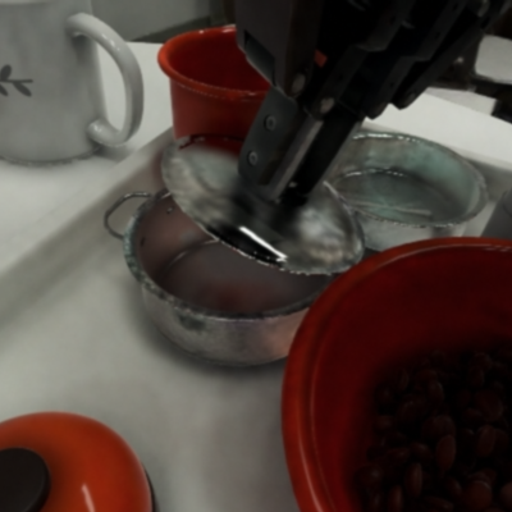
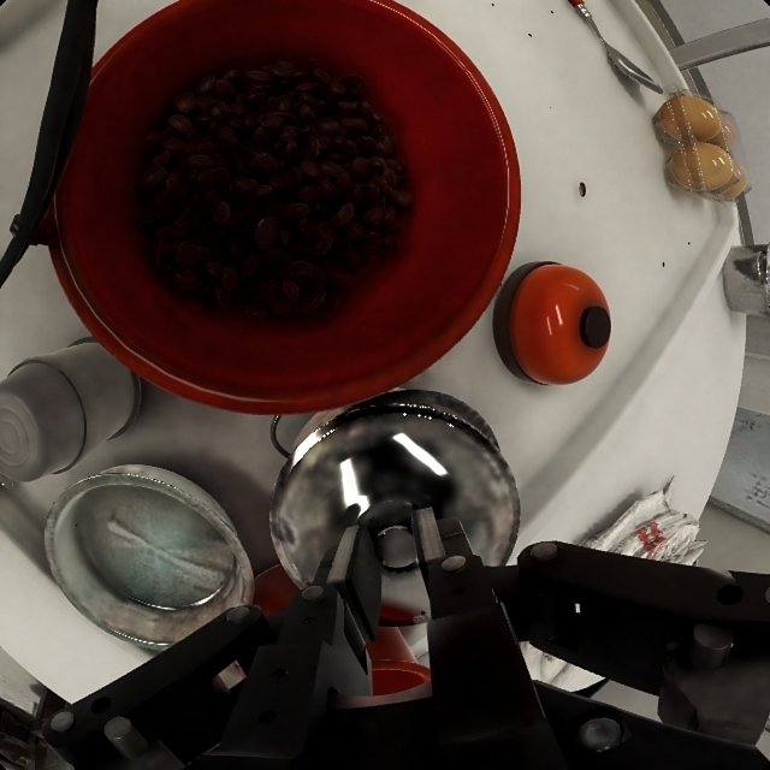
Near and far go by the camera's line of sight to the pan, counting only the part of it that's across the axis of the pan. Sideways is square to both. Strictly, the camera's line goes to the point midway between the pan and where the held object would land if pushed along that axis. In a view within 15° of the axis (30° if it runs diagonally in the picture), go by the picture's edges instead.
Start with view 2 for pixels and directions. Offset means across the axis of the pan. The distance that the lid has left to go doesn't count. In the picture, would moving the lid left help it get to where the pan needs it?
No
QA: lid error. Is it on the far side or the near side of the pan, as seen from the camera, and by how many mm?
Near side, 8.5 mm
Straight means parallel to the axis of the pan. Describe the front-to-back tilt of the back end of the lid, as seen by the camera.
Leaning toward the camera
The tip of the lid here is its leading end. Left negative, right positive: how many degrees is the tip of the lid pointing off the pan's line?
13°
